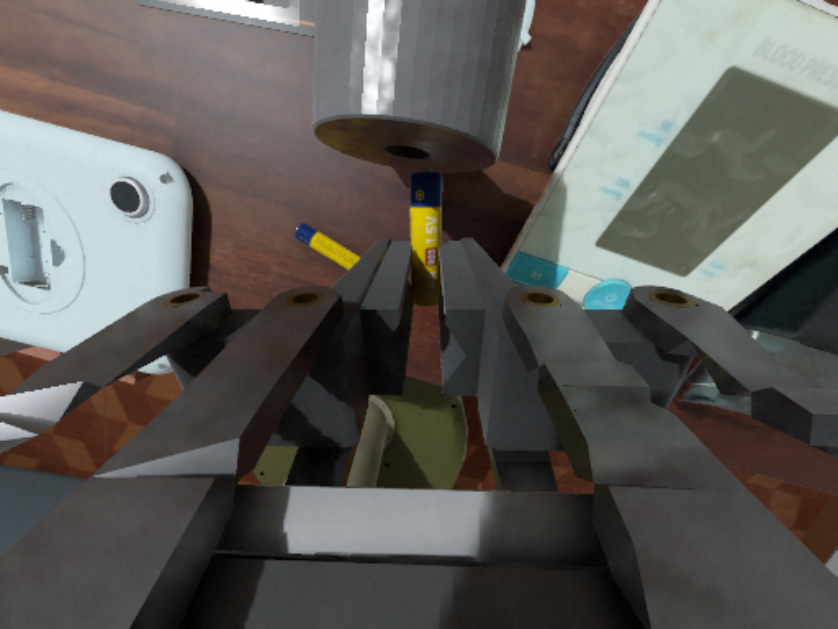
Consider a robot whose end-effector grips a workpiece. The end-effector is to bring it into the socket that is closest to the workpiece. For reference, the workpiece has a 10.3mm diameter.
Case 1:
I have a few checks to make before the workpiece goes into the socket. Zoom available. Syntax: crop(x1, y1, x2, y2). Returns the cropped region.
crop(360, 90, 550, 280)
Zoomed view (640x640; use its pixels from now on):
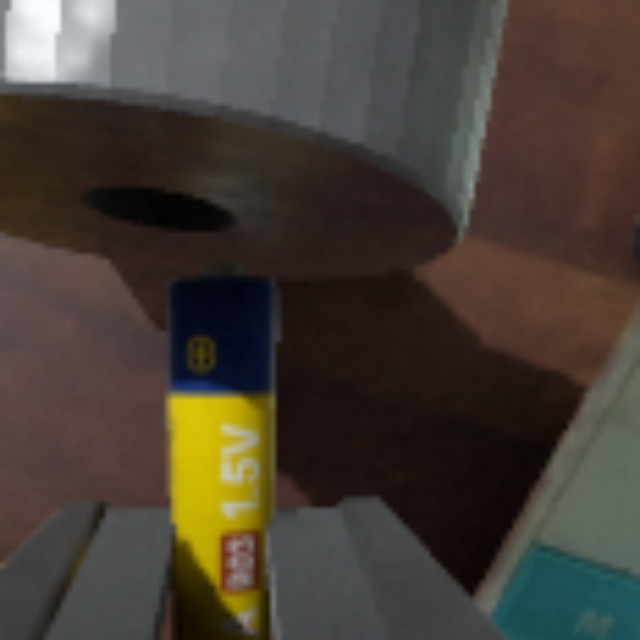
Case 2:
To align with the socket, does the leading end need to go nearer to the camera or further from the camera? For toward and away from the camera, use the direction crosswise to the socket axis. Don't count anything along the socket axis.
nearer
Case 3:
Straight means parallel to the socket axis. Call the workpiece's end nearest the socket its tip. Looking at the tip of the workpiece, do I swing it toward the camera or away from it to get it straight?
Away
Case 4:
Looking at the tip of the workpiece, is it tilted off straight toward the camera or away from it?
Toward
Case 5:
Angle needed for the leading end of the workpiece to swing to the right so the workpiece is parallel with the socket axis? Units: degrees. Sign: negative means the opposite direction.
8
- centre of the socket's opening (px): [158, 210]
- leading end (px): [221, 263]
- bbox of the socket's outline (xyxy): [80, 185, 236, 231]
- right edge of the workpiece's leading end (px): [273, 263]
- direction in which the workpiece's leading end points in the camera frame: [-0.01, -0.93, -0.38]
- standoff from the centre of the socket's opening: 2.9 mm
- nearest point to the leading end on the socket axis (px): [155, 246]
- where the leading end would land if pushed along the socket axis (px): [226, 228]
